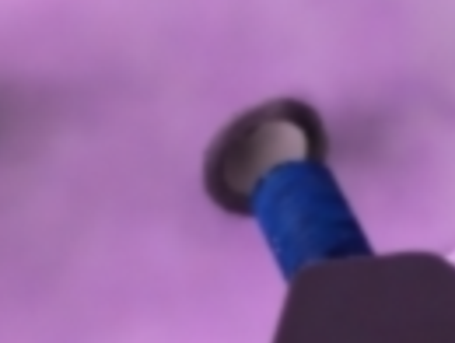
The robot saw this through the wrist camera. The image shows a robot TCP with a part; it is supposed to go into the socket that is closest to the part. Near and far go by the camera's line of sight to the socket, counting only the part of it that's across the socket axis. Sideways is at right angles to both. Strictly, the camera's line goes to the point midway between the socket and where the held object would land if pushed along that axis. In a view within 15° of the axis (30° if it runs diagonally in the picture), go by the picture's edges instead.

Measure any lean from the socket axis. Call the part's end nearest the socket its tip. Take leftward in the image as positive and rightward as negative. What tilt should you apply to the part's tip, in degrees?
6°
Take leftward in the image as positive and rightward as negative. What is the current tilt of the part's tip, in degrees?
-6°
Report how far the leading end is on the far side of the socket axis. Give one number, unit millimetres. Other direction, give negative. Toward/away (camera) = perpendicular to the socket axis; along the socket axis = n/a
-2
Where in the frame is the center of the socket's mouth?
(266, 160)
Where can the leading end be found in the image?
(292, 192)
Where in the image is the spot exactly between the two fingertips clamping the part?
(391, 317)
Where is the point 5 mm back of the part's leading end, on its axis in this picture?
(308, 224)
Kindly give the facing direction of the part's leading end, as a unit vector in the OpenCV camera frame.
[-0.38, -0.53, 0.75]
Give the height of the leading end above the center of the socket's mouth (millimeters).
8
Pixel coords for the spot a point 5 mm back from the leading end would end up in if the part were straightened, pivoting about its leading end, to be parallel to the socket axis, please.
(314, 221)
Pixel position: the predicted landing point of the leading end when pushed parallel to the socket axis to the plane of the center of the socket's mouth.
(258, 145)
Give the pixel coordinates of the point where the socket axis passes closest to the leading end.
(301, 207)
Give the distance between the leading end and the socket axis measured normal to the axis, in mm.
2
